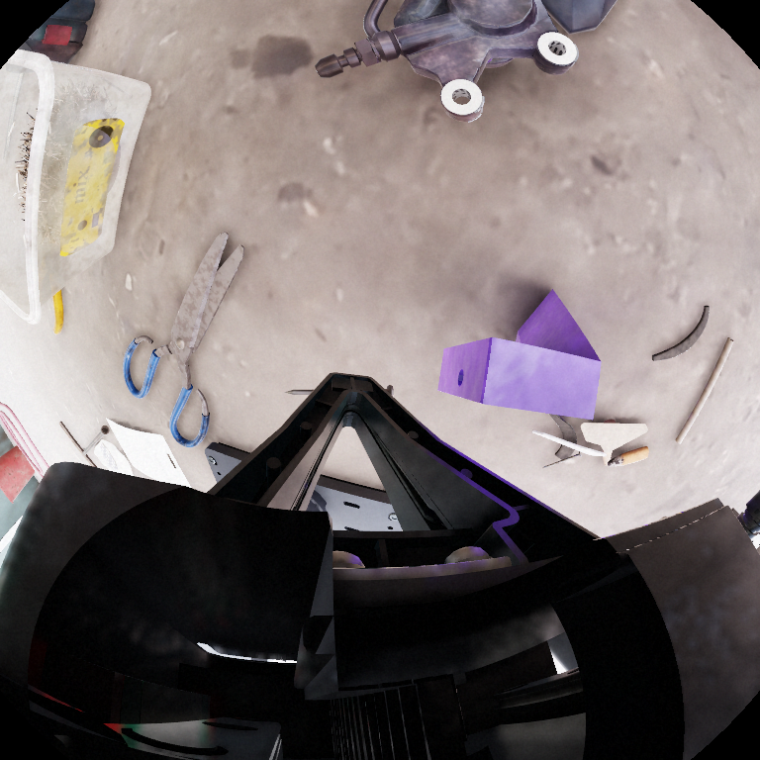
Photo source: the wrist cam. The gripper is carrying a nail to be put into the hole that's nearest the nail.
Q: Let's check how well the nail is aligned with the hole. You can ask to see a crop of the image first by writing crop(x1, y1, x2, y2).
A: crop(350, 330, 470, 450)
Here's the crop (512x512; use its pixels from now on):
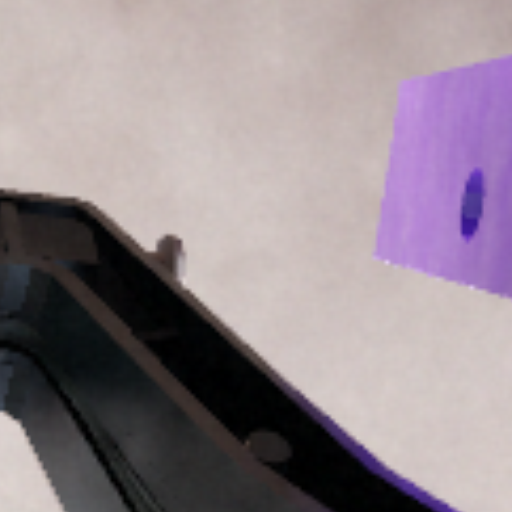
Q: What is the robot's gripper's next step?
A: Tilt the nail's back end 8 degrees toward the top of the picture and 21 degrees to the far side, pivoting on its leading end. Move the nail 8 mm toward the top of the picture. Then guide it straight in.
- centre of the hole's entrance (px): (472, 204)
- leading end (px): (173, 262)
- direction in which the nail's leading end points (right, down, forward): [0.92, 0.00, 0.39]
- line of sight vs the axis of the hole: 74 degrees
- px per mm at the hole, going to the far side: 3.7
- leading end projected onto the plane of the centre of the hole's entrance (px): (456, 303)
